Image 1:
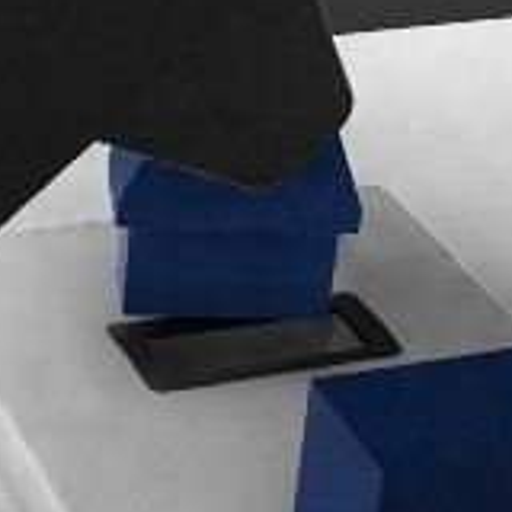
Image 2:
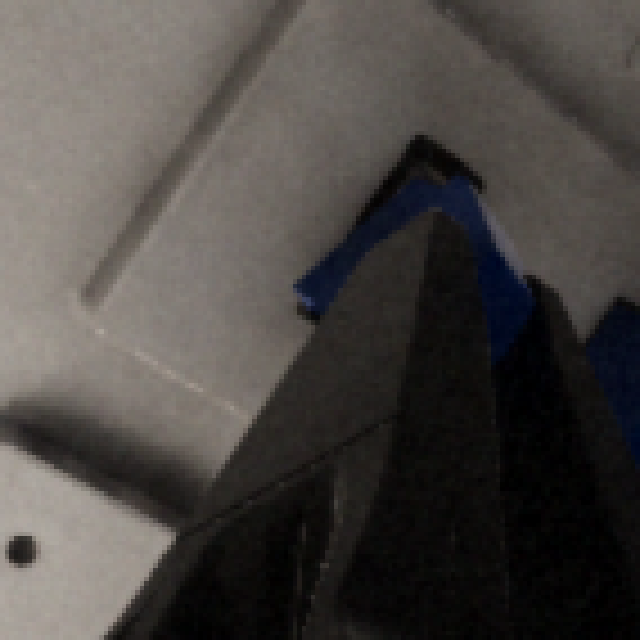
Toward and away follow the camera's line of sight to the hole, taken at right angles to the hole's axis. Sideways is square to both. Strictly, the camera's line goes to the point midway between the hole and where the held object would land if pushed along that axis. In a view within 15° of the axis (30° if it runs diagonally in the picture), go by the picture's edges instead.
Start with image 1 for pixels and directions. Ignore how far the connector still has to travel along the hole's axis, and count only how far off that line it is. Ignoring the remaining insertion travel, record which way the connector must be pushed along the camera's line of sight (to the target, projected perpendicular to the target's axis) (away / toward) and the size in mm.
Toward, 2.1 mm
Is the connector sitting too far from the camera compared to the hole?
Yes
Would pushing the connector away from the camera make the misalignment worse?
Yes
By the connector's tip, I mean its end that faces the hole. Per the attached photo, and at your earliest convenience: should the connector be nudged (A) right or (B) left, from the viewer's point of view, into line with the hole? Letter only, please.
A
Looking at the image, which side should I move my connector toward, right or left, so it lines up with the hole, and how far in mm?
Right, 3.6 mm
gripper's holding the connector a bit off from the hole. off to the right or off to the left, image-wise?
to the left
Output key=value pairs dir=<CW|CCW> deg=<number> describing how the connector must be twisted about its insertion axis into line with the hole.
dir=CCW deg=16
